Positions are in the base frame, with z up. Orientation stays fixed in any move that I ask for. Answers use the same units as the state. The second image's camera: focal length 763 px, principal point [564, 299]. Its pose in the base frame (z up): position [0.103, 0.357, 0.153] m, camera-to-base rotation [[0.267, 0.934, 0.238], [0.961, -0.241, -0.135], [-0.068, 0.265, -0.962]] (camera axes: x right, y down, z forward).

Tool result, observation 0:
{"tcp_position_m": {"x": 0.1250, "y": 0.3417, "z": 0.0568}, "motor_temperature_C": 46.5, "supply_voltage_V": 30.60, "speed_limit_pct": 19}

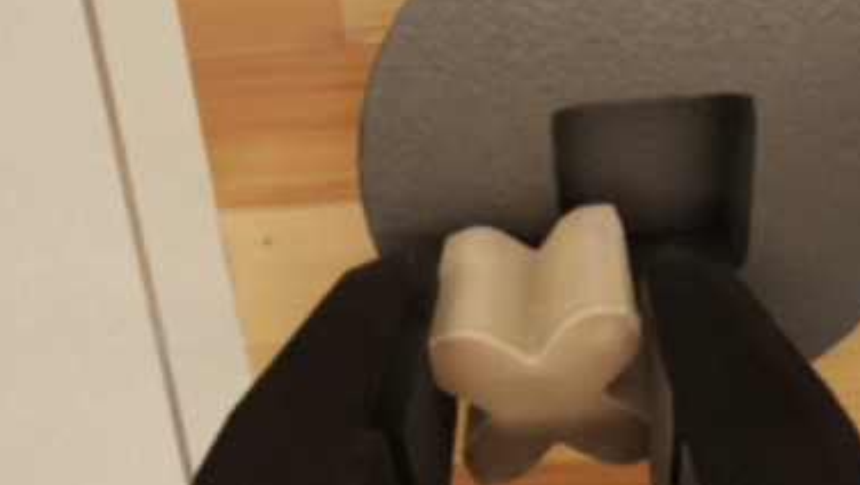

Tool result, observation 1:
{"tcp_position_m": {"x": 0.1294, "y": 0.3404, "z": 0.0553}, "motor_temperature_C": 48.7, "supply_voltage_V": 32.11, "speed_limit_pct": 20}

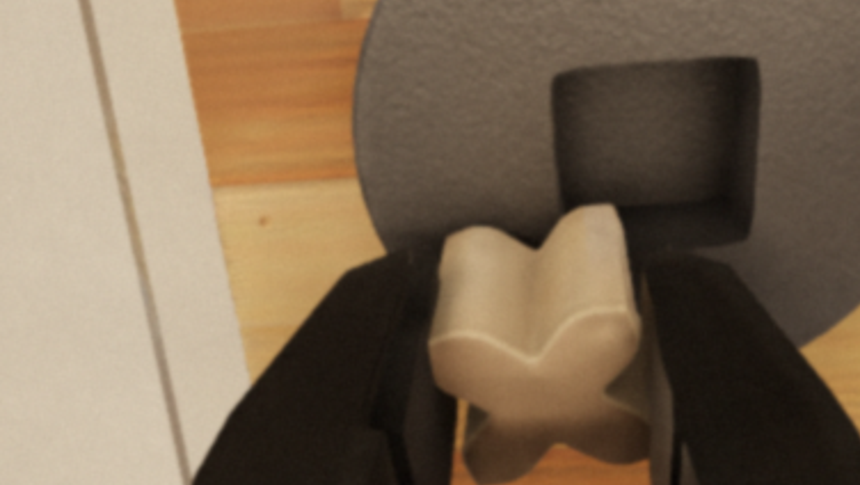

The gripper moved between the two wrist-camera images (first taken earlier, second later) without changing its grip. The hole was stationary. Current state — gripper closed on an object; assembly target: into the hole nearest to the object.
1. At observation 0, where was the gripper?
{"x": 0.1250, "y": 0.3417, "z": 0.0568}

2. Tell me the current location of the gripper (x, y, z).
{"x": 0.1294, "y": 0.3404, "z": 0.0553}

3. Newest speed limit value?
20%
